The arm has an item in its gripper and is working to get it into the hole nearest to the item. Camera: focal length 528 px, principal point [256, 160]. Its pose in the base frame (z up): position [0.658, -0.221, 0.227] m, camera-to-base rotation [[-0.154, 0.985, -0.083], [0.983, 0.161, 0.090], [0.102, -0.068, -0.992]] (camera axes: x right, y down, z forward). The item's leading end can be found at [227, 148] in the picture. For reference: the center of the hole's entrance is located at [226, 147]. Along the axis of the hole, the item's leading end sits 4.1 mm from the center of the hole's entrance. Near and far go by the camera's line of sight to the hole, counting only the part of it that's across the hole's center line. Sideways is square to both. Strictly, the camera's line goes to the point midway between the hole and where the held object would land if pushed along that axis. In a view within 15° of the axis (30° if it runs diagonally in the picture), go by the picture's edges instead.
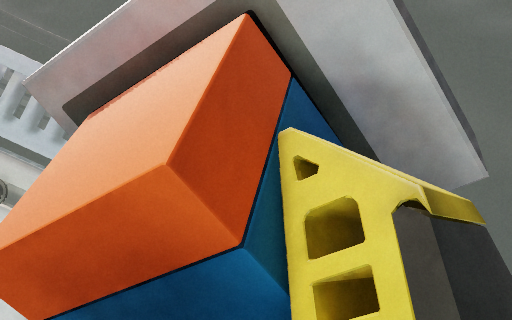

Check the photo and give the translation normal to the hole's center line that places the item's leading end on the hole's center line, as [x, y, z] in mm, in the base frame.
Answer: [2.0, -0.6, -1.8]

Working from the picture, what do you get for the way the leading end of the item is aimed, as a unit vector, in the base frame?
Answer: [-0.69, 0.16, -0.71]

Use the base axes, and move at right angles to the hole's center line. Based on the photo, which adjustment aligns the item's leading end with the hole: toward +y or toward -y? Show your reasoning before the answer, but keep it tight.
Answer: Move to the right ≈ -0.2 mm, along [0.22, 0.97, 0.01]
Move further from the camera ≈ 2.7 mm, along [0.74, -0.16, -0.65]
y: -0.2 × 0.97 + 2.7 × -0.16 = -0.6 mm
Answer: -y

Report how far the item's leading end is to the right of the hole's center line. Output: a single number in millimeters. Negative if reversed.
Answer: 0.2

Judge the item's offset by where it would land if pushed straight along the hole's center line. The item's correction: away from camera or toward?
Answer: Away from the camera.

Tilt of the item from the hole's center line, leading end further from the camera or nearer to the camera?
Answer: nearer

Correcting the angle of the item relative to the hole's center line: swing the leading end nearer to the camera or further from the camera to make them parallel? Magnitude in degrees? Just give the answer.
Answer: further, 5 degrees

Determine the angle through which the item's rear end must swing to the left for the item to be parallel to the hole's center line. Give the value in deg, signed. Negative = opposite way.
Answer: 0

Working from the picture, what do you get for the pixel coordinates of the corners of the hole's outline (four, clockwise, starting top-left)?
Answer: [88, 113], [251, 7], [368, 182], [208, 249]

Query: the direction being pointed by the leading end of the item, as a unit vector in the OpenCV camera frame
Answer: [0.19, -0.60, 0.77]

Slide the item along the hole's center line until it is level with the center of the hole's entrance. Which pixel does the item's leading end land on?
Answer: [230, 140]
